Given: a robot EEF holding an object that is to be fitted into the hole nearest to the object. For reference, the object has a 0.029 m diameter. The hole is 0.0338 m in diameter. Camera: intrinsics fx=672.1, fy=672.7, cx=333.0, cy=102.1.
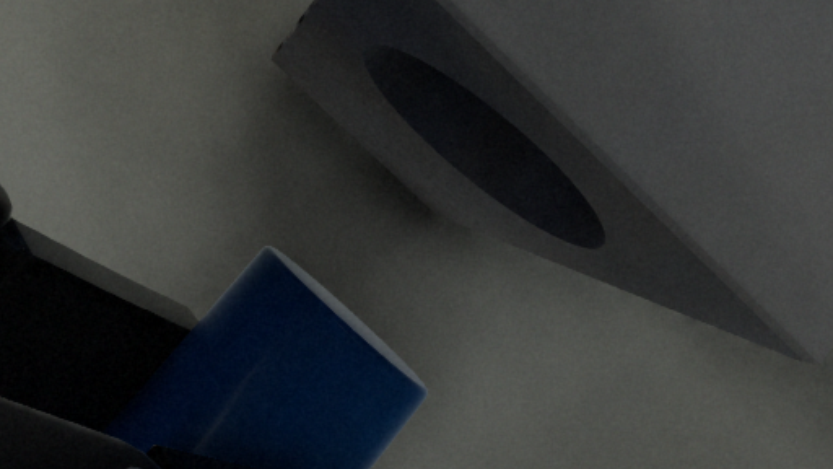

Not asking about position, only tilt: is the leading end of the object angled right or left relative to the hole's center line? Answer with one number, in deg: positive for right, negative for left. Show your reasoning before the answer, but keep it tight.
Leading end at x=346, y=314
20 mm back along its center line: x=247, y=434
If it were straight, that would be at x=246, y=432
The difference has a component of 2.6 px right
At about 7.82 px/mm, that's 2.6 / 7.82 = 0.3 mm
Its tail end leans asin(0.3 / 20) = 1° that way, so its leading end points left
So: -1
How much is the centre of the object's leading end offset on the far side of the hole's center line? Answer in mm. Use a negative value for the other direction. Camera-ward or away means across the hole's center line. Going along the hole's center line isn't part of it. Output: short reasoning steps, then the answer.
Leading end at x=346, y=314, hole at x=473, y=147
Gap along the axis ≈ 24.7 mm
Pushed straight in, it lands at x=462, y=178
Its miss has a component of 30.4 px to the far side
Scale that way ≈ 1.59 px/mm
Offset = 30.4 / 1.59 = 19.1 mm
So: 19.1
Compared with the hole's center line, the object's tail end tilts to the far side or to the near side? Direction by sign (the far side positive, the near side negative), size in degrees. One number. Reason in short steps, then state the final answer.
If it were straight, the object would be seen about 94° from end-on
It's seen about 93° from end-on
Its tail end leans 94 - 93 = 1° to the near side, so its leading end points to the far side
So: -1
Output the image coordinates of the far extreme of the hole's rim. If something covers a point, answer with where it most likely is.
x=456, y=169
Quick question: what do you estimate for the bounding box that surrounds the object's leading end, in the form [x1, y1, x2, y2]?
[267, 243, 430, 392]
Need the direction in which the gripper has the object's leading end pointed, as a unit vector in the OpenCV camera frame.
[0.66, -0.74, 0.16]
